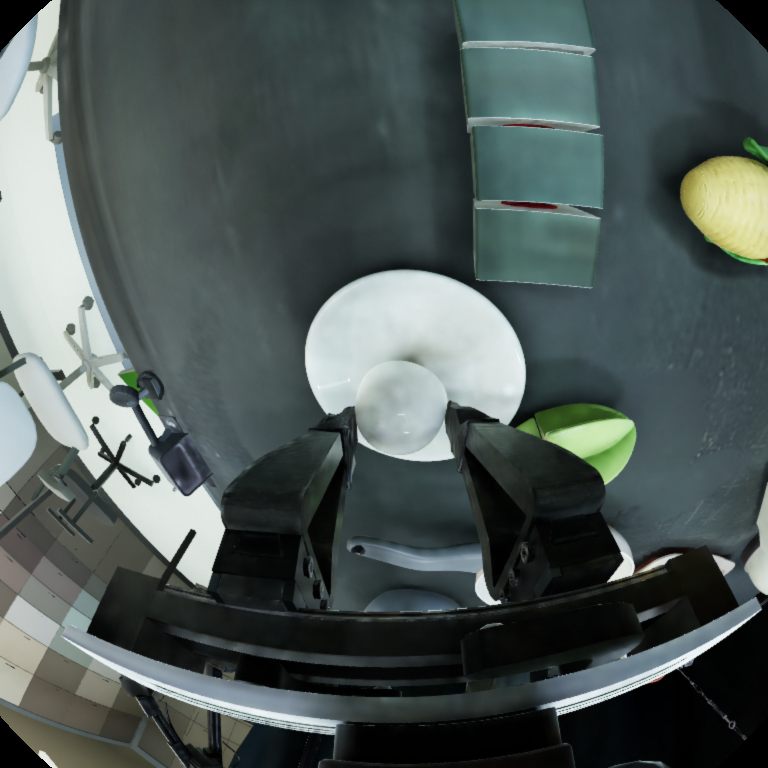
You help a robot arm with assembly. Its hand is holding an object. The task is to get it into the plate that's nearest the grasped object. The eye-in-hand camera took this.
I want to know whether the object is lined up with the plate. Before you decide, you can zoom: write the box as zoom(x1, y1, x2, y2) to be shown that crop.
zoom(240, 210, 600, 570)
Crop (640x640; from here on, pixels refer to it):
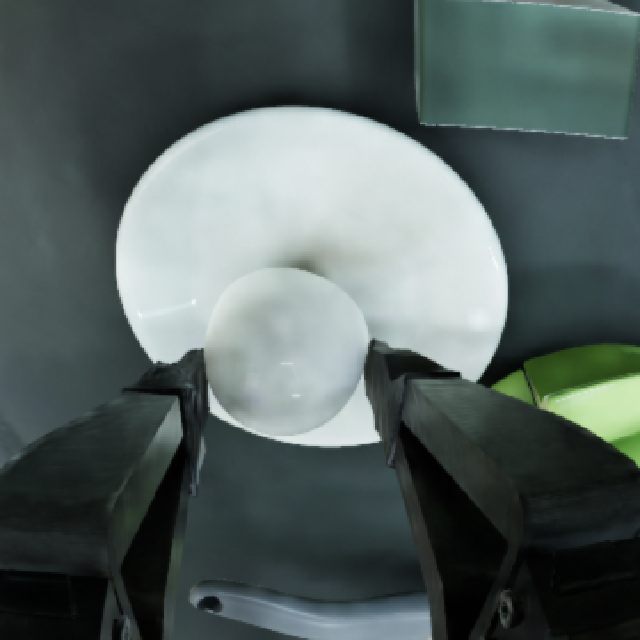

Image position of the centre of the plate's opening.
(300, 306)

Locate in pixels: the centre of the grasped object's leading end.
(290, 334)

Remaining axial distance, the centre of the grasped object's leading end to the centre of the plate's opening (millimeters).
8 mm

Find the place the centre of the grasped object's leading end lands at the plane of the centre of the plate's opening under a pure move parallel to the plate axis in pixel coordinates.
(295, 316)

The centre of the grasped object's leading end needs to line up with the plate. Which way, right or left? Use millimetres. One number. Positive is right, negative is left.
1

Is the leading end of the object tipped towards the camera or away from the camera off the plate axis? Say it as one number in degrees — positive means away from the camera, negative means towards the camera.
-0.3

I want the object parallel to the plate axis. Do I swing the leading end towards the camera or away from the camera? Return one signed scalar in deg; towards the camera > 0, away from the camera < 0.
-0.3

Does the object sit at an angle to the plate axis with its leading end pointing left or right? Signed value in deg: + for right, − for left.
0.4

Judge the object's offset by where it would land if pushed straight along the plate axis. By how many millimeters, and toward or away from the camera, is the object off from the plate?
3 mm away from the camera.
